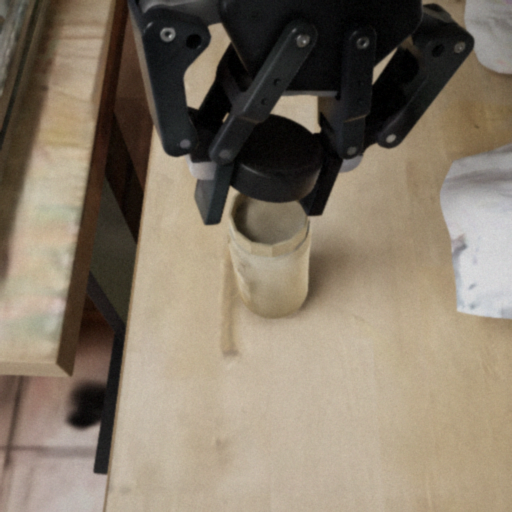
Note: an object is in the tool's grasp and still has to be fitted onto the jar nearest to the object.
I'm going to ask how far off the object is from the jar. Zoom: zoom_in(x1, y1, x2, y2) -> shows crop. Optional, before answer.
zoom_in(160, 50, 360, 250)
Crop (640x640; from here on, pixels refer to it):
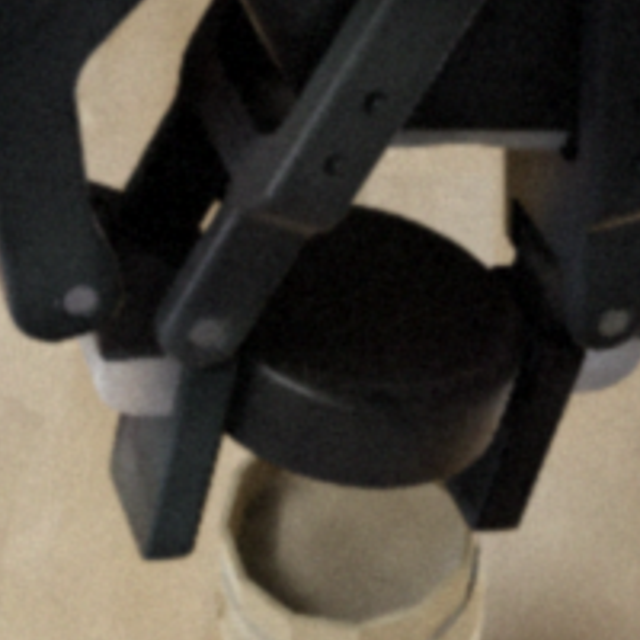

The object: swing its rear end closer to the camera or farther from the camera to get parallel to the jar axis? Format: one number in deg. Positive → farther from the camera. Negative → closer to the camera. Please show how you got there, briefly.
Bottom at [339, 380]
10 mm back along its center line: [355, 325]
If it were straight, that would be at [338, 340]
The difference has a component of 16.6 px farther from the camera
At about 5.68 px/mm, that's 16.6 / 5.68 = 2.9 mm
Its rear end leans asin(2.9 / 10) = 17° that way, so its bottom points closer to the camera
Answer: -17

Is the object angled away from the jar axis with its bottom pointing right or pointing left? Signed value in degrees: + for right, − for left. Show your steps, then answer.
Bottom at [339, 380]
10 mm back along its center line: [355, 325]
If it were straight, that would be at [338, 340]
The difference has a component of 17.1 px right
At about 6.94 px/mm, that's 17.1 / 6.94 = 2.5 mm
Its rear end leans asin(2.5 / 10) = 14° that way, so its bottom points left
Answer: -14

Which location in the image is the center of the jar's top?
[348, 517]

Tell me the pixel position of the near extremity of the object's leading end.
[356, 489]

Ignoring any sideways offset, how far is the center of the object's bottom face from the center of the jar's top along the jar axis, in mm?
39.1 mm
